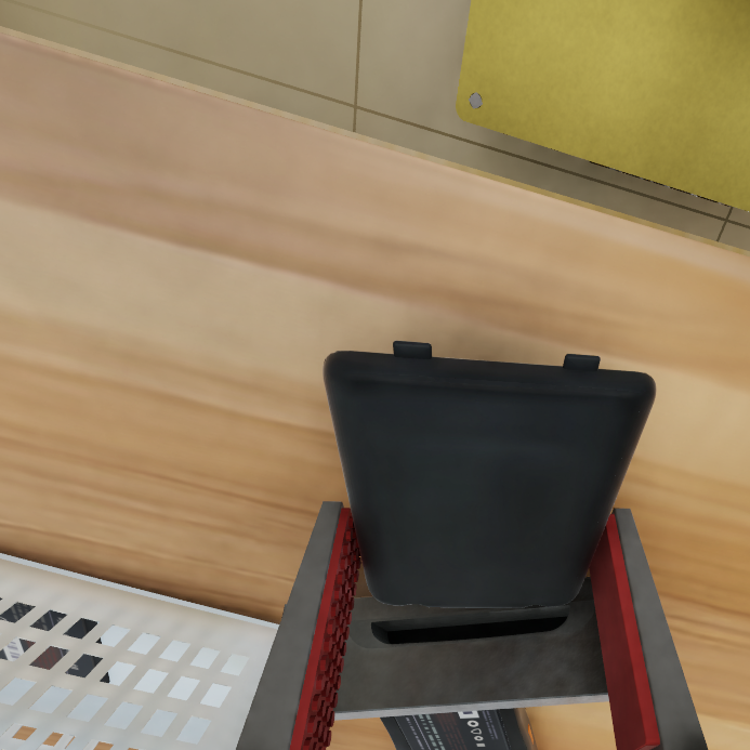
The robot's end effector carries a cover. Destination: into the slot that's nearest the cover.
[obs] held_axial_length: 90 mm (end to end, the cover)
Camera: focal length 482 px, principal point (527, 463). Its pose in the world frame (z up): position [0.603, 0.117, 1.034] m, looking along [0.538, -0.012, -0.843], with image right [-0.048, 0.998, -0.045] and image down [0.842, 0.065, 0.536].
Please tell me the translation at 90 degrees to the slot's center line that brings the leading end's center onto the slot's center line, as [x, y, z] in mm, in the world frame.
[3.2, -3.9, 4.9]
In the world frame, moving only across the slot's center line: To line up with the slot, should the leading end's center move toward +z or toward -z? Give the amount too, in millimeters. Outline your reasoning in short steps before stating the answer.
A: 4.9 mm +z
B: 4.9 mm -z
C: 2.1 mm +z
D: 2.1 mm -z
Move to the right ≈ -4.3 mm, along [-0.17, 0.99, 0.01]
Move toward the bottom of the picture ≈ 5.6 mm, along [0.45, 0.06, 0.89]
z: -4.3 × 0.01 + 5.6 × 0.89 = 4.9 mm
Answer: A
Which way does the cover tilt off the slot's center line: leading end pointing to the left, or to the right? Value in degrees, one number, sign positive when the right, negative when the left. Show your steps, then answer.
Leading end at (475, 600)
50 mm back along its center line: (485, 498)
If it were straight, that would be at (426, 542)
The difference has a component of 52.2 px to the right
At about 4.17 px/mm, that's 52.2 / 4.17 = 12.5 mm
Its tail end leans asin(12.5 / 50) = 14° that way, so its leading end points to the left
Answer: -14
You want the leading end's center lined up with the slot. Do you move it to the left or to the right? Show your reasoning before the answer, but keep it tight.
Leading end at (475, 600), slot at (468, 626)
Gap along the axis ≈ 9.6 mm
Pushed straight in, it lands at (482, 608)
Its miss has a component of 12.7 px to the right
Scale that way ≈ 2.97 px/mm
Offset = 12.7 / 2.97 = 4.3 mm
Answer: left
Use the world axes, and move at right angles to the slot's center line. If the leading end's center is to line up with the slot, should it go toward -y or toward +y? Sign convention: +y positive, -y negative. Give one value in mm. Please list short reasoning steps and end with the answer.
Move to the right ≈ -4.3 mm, along [-0.17, 0.99, 0.01]
Move toward the bottom of the picture ≈ 5.6 mm, along [0.45, 0.06, 0.89]
y: -4.3 × 0.99 + 5.6 × 0.06 = -3.9 mm
Answer: -3.9
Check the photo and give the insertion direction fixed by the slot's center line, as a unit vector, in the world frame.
[0.88, 0.15, -0.45]
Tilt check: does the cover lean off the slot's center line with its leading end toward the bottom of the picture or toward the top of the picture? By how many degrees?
14° down
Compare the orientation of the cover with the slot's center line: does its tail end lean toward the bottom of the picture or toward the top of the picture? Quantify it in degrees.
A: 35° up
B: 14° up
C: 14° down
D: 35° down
B
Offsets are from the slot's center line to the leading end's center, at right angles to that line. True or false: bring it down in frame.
True
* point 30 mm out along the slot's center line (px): (442, 602)
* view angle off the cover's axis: 29°
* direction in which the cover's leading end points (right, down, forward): [-0.12, 0.70, 0.71]
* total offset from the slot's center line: 7.0 mm
